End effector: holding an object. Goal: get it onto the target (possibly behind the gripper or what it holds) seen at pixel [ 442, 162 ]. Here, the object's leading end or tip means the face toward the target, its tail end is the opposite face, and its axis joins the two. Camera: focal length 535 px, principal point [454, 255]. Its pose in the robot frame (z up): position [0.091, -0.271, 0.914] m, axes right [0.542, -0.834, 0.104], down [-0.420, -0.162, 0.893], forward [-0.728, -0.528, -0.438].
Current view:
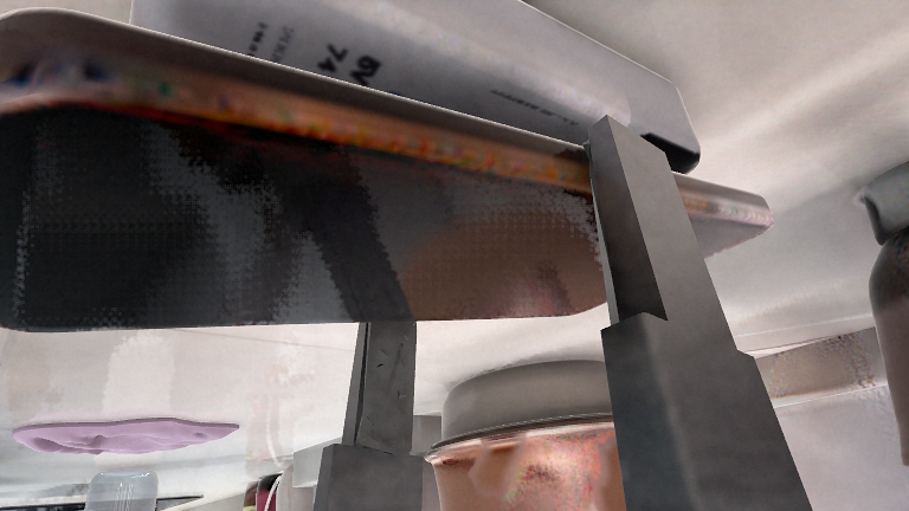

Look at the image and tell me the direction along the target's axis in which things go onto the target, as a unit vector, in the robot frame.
[0.00, 0.00, -1.00]
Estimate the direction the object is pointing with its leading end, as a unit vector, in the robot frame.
[0.02, 0.14, -0.99]
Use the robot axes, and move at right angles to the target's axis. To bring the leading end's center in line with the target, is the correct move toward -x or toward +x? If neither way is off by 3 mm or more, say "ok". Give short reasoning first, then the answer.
Move to the right ≈ -1.6 mm, along [0.59, -0.81, 0.00]
Move away from the viewer ≈ 7.6 mm, along [-0.81, -0.59, 0.00]
x: -1.6 × 0.59 + 7.6 × -0.81 = -7.1 mm
So: -x
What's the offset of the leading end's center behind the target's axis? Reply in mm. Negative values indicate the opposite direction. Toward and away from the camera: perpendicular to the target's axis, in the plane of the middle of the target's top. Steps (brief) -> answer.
Leading end at [457, 232], target at [442, 162]
Gap along the axis ≈ 25.5 mm
Pushed straight on, it lands at [446, 143]
Its miss has a component of 17.9 px toward the viewer
Scale that way ≈ 2.36 px/mm
Offset = 17.9 / 2.36 = 7.6 mm
So: -7.6
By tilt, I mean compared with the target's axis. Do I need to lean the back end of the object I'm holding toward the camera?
Yes.
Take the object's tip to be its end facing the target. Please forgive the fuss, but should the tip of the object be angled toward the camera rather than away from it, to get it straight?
No
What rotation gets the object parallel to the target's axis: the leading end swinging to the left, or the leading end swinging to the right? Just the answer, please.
right
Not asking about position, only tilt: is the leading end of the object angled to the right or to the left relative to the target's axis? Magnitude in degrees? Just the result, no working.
left, 6°
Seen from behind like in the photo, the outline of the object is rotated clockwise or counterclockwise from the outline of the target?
clockwise
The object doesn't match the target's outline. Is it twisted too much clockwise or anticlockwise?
clockwise
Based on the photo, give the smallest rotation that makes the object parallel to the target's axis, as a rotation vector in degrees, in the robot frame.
[-8, 1, 0]
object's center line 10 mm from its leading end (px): [466, 272]
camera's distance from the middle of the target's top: 14.4 cm
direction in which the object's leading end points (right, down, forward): [-0.21, -0.91, 0.35]
